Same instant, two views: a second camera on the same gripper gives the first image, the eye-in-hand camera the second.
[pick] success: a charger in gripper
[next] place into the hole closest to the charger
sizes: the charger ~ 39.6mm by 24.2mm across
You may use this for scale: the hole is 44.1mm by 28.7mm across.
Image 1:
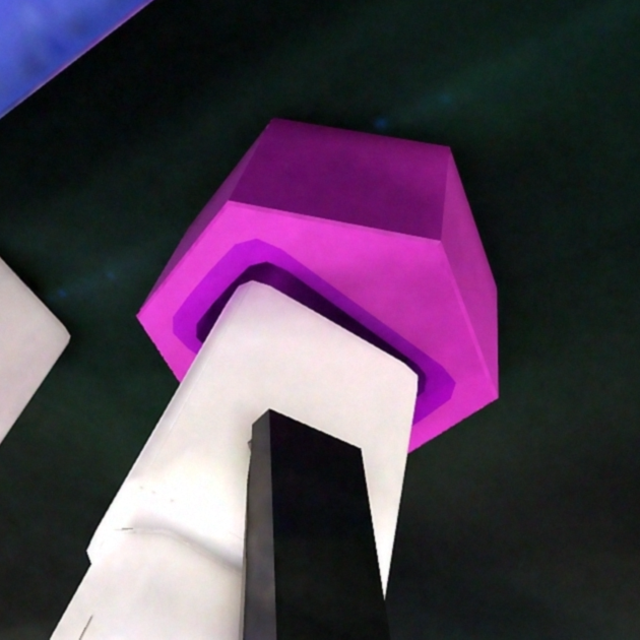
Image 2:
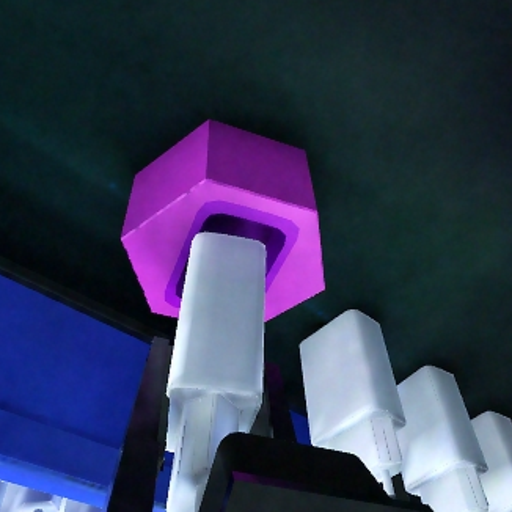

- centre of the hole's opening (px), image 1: [308, 356]
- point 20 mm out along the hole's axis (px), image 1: [287, 429]
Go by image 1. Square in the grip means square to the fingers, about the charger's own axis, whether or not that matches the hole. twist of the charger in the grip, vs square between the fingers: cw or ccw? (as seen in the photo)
ccw
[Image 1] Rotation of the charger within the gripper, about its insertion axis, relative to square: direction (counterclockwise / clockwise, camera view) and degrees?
counterclockwise, 8°
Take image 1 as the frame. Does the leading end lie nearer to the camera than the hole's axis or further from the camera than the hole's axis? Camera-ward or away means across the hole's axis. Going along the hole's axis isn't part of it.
nearer
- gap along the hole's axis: 3.6 mm
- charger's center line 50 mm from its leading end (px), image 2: [208, 410]
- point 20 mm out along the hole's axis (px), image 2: [228, 310]
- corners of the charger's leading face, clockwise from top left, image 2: [194, 226], [269, 239], [246, 313], [181, 303]
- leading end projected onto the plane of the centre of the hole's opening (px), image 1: [311, 350]
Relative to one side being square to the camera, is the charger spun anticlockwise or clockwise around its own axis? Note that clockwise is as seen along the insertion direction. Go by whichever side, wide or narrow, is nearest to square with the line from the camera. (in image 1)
clockwise
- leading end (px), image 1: [308, 362]
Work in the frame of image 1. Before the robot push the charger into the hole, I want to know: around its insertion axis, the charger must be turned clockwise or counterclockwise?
Clockwise
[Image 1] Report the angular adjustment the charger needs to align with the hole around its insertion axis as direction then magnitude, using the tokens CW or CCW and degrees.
CW 10
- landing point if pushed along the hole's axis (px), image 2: [222, 266]
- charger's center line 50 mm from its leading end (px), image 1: [232, 571]
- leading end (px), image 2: [222, 273]
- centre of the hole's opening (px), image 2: [228, 266]
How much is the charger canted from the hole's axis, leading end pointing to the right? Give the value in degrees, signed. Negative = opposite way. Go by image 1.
3
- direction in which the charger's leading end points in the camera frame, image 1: [0.31, -0.55, 0.78]
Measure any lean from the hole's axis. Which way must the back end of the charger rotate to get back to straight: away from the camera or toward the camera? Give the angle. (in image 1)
Away from the camera, 4°
